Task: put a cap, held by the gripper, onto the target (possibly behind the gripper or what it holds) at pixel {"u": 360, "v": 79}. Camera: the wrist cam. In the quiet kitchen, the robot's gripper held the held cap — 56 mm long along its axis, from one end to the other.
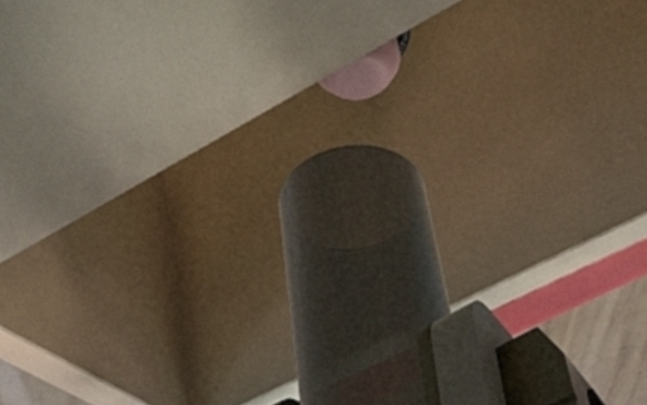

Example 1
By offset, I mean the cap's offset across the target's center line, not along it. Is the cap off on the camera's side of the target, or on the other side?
the other side
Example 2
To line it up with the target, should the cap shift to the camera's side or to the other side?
the camera's side
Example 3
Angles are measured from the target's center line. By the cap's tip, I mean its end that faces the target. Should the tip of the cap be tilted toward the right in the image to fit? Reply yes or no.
no
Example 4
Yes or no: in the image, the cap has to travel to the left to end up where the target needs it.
No
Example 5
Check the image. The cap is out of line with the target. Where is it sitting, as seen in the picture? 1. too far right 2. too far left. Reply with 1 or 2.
2
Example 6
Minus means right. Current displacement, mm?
4.3 mm
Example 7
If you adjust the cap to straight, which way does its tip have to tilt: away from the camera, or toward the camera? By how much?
Toward the camera, 7.0 degrees
